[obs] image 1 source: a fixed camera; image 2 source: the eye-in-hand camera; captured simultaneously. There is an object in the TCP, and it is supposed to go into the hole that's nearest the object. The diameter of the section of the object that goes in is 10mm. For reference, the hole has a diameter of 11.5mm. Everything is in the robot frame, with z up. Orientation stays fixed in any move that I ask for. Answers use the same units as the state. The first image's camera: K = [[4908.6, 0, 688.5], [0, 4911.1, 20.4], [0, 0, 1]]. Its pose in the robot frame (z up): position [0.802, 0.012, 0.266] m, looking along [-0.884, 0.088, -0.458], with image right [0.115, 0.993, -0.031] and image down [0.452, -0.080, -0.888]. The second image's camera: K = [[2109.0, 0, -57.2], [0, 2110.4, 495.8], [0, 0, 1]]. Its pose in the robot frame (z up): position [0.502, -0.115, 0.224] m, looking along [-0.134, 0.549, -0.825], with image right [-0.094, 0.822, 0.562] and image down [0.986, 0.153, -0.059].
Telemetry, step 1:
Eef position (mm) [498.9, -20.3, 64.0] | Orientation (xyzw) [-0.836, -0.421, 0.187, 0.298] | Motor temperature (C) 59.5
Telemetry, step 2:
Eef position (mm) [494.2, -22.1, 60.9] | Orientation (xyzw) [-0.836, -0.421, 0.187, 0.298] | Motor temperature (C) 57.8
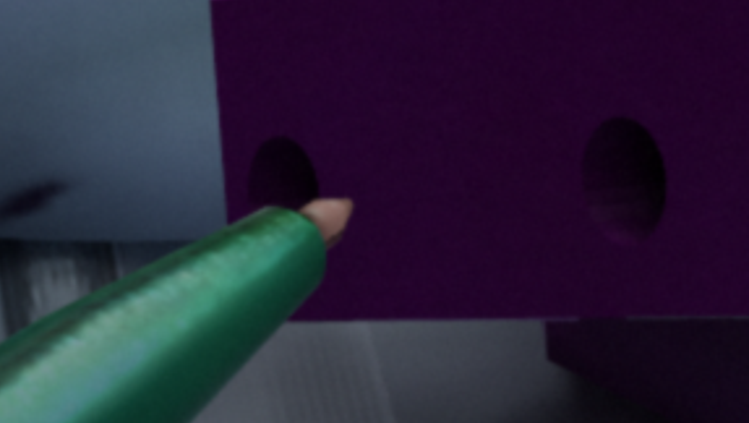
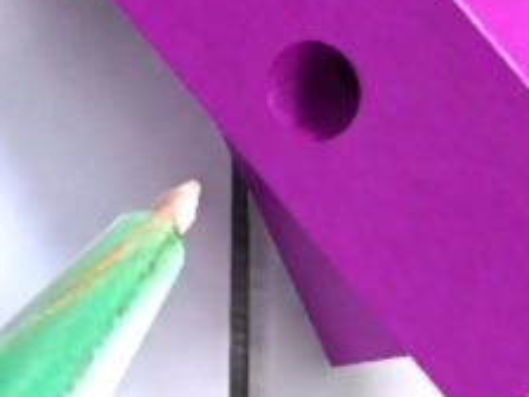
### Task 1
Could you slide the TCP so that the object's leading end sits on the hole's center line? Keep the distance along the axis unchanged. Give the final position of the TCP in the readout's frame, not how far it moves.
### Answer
[492.5, -23.8, 59.3]
